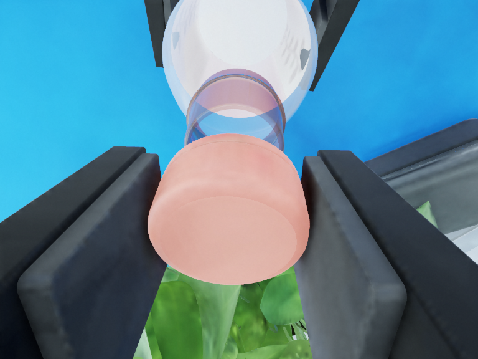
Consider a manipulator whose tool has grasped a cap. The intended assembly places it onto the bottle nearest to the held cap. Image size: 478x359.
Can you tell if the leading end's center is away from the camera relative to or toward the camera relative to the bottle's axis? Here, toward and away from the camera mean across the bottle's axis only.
away
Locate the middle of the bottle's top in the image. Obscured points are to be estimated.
[234, 150]
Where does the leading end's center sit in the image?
[231, 190]
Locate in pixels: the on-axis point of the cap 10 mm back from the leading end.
[229, 225]
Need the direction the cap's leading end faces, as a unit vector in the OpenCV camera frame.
[0.02, -0.64, 0.77]
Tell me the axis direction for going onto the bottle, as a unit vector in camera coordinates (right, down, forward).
[0.03, -0.62, 0.78]
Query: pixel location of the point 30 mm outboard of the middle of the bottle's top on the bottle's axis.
[227, 245]
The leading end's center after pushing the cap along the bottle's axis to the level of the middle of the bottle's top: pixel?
[234, 156]
